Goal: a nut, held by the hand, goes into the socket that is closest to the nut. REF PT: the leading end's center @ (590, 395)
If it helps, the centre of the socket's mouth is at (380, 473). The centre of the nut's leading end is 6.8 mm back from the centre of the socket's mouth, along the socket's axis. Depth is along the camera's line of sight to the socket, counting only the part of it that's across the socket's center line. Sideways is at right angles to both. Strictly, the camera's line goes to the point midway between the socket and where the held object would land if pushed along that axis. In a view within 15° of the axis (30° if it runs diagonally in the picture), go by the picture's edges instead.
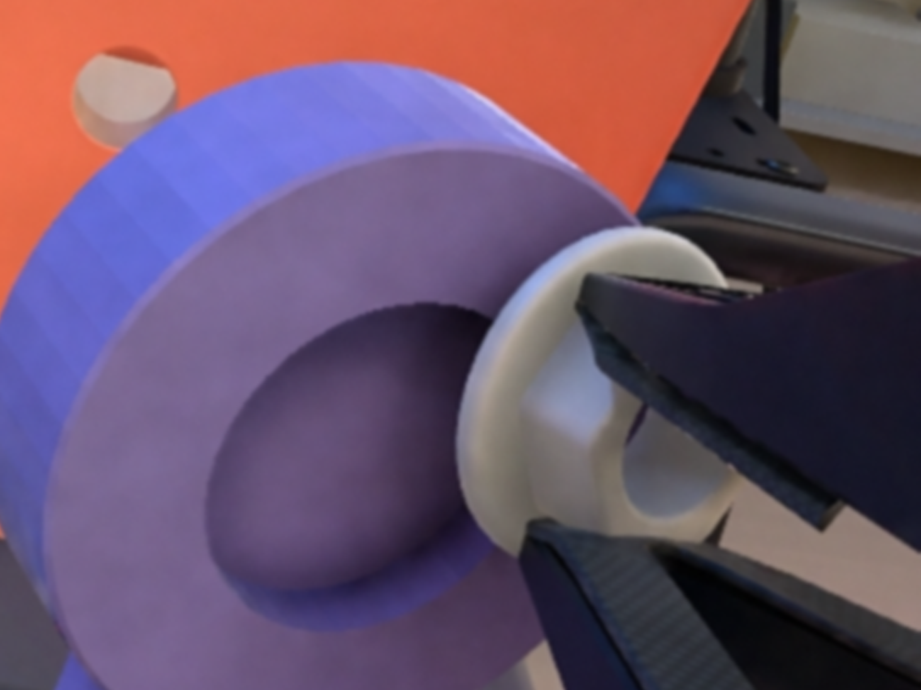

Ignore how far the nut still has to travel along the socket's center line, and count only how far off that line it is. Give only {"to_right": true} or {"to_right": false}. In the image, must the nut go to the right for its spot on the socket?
{"to_right": false}
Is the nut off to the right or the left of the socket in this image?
The right
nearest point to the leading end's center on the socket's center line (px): (413, 511)
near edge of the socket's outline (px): (271, 372)
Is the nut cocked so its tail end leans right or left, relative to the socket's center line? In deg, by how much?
right, 12°
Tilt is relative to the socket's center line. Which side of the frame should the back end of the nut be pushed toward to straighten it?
Left
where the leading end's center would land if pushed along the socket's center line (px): (553, 361)
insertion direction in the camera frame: [-0.36, -0.50, 0.78]
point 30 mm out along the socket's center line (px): (539, 653)
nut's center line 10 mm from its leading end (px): (666, 431)
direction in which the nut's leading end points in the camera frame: [-0.52, -0.35, 0.78]
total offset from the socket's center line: 20.0 mm
